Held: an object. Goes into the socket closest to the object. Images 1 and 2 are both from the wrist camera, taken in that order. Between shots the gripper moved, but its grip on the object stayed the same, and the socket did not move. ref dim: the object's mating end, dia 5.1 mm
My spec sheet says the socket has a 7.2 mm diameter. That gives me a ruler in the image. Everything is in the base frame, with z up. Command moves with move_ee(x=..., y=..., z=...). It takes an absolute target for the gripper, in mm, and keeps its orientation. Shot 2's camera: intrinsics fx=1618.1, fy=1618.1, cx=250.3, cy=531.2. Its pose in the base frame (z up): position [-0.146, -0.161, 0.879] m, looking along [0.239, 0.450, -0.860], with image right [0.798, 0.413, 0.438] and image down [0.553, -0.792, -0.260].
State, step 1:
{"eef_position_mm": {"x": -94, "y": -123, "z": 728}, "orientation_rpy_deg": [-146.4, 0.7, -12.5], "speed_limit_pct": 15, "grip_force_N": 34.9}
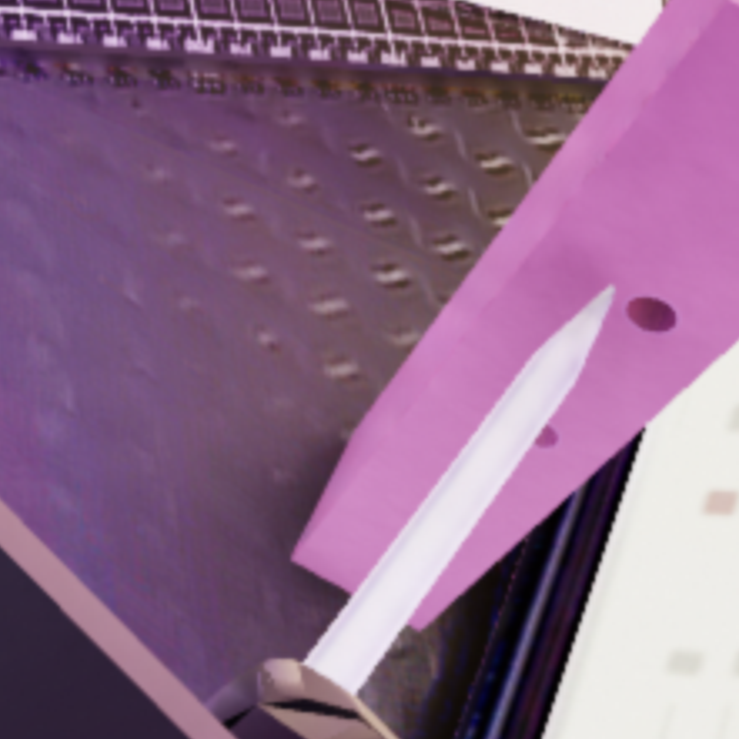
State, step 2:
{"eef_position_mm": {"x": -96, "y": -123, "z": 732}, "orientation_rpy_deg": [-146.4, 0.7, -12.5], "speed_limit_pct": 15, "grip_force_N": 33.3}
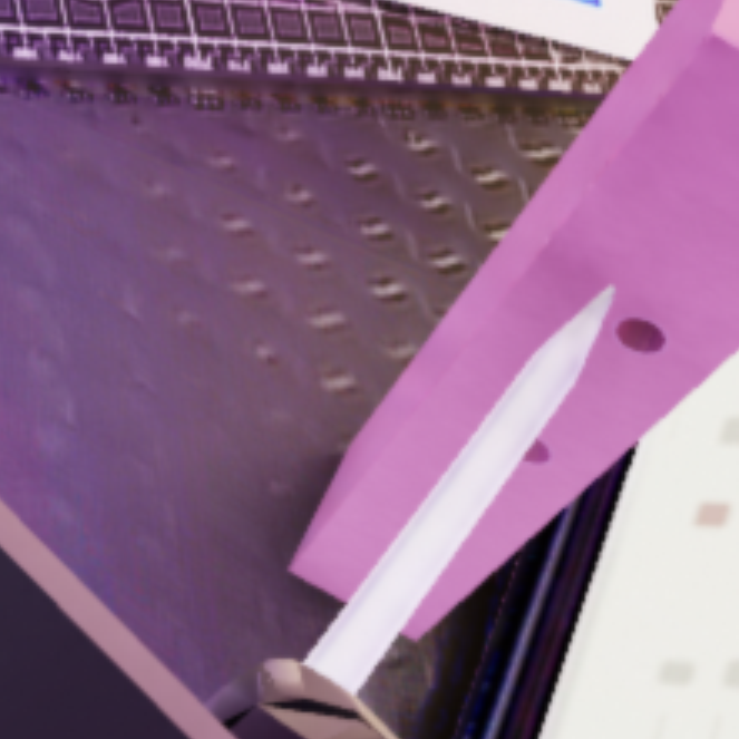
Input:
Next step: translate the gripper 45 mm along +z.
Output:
move_ee(x=-96, y=-123, z=777)

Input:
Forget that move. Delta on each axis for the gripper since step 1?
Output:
{"x": -2, "y": 0, "z": 4}
